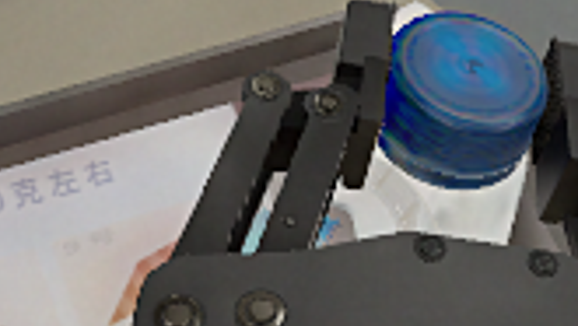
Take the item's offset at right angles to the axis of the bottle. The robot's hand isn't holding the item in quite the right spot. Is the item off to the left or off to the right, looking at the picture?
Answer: It's off to the right.
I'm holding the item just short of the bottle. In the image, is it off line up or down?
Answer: up
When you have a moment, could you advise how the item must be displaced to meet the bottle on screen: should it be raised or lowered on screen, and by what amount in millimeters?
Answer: Lowered, 7 mm
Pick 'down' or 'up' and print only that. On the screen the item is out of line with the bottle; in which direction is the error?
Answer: up
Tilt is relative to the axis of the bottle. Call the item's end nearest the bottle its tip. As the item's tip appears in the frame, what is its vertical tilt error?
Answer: Tip tilted down
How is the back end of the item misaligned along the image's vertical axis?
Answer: Tilted up
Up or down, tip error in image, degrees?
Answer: Down 16.9°
